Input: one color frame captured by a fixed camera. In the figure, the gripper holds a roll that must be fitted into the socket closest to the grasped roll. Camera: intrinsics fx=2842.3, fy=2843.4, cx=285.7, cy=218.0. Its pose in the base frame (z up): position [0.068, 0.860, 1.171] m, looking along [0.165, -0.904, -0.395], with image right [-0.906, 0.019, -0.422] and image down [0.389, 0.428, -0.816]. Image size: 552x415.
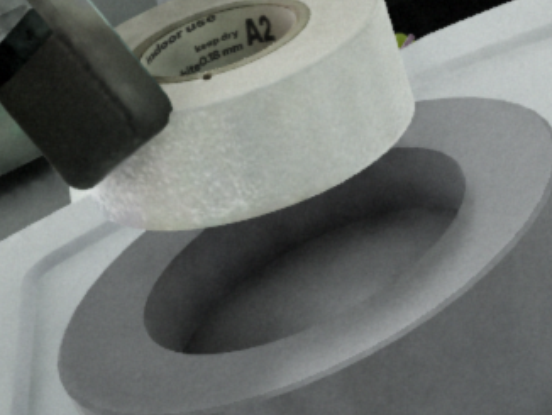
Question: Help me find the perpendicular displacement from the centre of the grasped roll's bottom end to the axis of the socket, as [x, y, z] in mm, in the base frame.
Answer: [0.0, 0.9, 0.0]

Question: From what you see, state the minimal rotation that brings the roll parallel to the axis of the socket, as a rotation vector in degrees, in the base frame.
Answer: [-1, 8, 0]

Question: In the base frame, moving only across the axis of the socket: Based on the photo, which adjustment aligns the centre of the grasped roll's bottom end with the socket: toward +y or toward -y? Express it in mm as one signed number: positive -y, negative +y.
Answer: -1

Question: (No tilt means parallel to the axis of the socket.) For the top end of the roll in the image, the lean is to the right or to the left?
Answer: right

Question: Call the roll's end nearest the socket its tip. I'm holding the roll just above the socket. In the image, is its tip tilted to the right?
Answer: No

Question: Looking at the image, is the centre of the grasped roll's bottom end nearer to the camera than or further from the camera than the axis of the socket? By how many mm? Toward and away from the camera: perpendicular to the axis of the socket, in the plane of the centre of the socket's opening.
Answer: further, 1 mm

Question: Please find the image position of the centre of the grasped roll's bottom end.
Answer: [253, 150]

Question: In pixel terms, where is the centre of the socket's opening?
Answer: [302, 247]

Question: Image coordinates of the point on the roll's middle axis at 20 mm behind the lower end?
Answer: [217, 39]

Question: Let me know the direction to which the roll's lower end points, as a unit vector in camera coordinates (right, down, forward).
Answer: [0.29, 0.87, 0.39]

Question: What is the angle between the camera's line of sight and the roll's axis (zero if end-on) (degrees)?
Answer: 68 deg

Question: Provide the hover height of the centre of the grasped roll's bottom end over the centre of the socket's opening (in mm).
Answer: 19 mm

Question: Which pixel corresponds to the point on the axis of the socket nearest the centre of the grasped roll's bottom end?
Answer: [253, 152]

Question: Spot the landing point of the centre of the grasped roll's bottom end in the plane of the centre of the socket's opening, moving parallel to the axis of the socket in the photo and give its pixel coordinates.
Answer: [302, 244]
